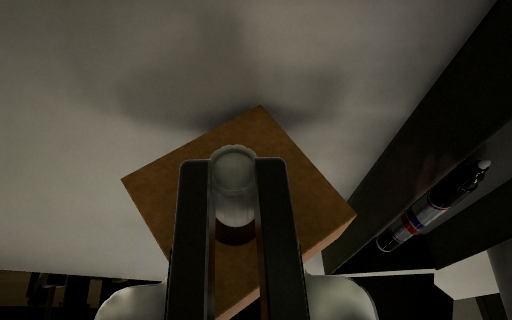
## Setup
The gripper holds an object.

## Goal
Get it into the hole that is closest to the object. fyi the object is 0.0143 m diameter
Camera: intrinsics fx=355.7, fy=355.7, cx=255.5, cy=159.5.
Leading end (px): (235, 204)
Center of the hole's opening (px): (234, 216)
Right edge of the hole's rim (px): (264, 216)
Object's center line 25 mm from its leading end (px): (234, 173)
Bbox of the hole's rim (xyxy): [204, 189, 263, 245]
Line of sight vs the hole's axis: 21 degrees
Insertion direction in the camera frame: [-0.05, 0.49, 0.87]
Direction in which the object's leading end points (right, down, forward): [-0.04, 0.40, 0.91]
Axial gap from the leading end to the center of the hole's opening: 10.1 mm
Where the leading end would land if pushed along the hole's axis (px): (235, 216)

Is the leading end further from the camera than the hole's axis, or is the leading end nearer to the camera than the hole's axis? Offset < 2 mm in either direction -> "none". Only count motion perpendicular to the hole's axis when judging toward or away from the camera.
none

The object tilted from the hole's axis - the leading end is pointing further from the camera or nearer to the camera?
Further

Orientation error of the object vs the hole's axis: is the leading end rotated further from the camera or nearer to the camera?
Further

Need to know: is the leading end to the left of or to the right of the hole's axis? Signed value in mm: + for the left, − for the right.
-0.5

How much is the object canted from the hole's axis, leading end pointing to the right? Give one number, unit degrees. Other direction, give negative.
1

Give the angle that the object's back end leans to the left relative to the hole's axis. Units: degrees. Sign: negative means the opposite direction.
1
